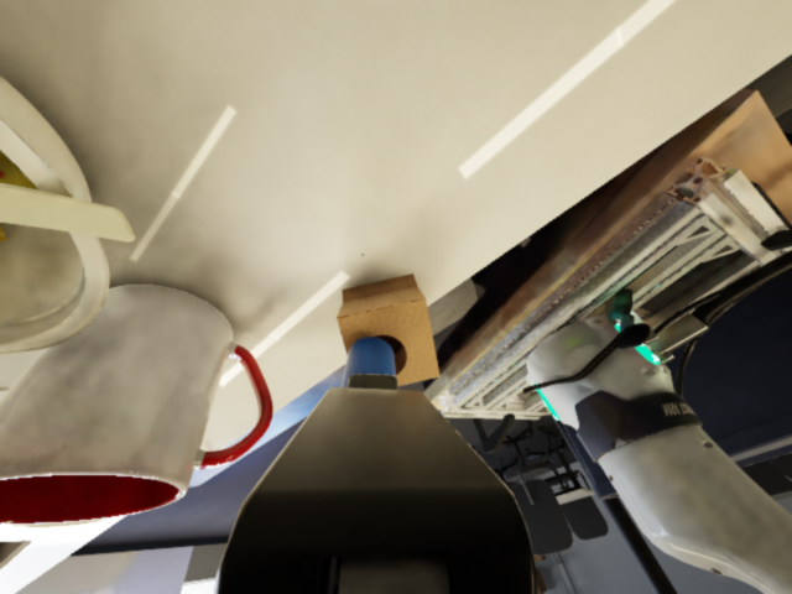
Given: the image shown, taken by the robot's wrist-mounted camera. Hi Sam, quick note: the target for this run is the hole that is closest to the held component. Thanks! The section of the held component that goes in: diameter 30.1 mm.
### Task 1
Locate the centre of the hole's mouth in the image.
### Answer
(383,357)
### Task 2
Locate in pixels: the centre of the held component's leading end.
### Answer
(371,357)
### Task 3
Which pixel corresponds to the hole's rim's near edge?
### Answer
(383,335)
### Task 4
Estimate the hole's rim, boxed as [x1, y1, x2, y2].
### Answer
[359, 335, 406, 378]
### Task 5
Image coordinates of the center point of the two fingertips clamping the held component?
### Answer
(372,408)
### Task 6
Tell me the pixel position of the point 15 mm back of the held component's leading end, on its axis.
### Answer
(370,370)
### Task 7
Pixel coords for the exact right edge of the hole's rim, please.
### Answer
(407,356)
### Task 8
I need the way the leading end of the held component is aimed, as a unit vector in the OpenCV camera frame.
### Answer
[-0.05, -0.32, 0.95]
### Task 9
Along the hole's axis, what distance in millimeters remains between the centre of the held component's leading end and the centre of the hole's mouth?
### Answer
1 mm
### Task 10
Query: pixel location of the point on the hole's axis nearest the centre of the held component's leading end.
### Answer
(383,358)
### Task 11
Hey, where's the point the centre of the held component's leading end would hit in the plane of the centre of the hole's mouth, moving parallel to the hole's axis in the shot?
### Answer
(371,356)
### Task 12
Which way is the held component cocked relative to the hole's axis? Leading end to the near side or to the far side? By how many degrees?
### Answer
Near side, 4°
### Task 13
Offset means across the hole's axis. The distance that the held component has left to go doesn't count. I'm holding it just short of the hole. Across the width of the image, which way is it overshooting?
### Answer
To the left.
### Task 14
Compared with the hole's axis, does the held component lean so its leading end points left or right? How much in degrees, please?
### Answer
Right, 1°
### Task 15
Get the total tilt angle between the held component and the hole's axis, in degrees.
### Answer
4°
